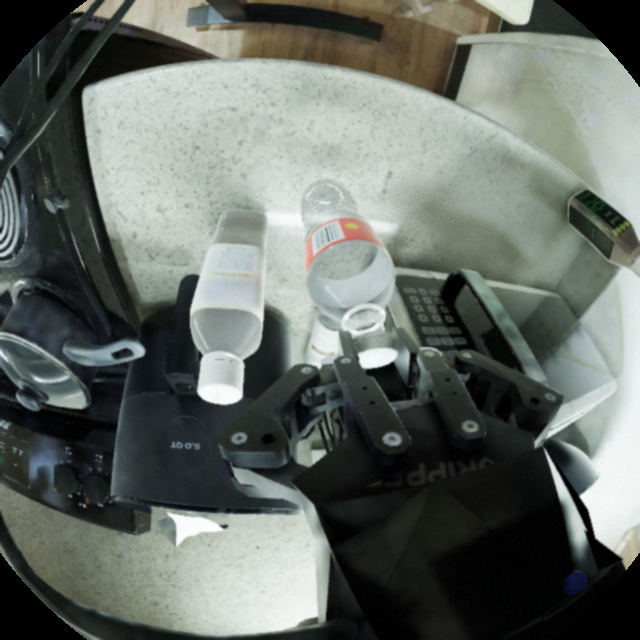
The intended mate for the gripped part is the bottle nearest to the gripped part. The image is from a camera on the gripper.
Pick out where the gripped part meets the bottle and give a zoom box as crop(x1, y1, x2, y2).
crop(310, 290, 410, 390)
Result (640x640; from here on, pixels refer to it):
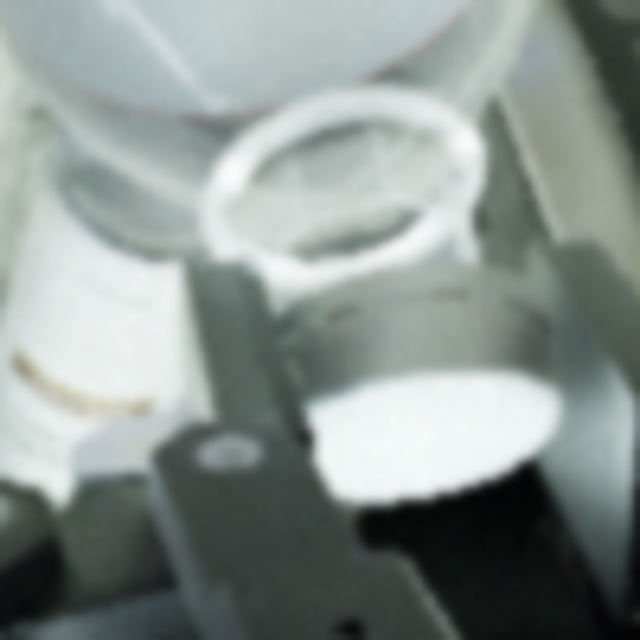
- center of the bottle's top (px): (368, 274)
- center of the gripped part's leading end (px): (400, 336)
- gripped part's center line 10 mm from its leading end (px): (417, 430)
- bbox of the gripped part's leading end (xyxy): [255, 258, 545, 403]
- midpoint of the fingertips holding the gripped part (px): (390, 341)
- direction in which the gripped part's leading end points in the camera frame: [-0.06, -0.83, 0.55]
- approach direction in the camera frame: [-0.12, -0.74, 0.66]
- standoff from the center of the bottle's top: 4.7 mm
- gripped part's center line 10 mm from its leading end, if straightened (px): (425, 422)
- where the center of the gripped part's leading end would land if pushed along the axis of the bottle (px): (389, 297)
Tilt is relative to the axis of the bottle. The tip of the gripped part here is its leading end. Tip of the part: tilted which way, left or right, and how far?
6° to the right
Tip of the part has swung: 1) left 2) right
2
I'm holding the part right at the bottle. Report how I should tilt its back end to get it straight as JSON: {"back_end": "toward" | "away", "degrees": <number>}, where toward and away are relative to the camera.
{"back_end": "toward", "degrees": 6}
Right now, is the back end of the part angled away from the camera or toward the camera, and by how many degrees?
Away from the camera, 6 degrees
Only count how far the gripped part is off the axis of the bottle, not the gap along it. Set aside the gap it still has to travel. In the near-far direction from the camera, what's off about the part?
It's too far from the camera.
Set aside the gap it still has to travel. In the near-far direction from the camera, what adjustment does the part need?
Move it nearer the camera.
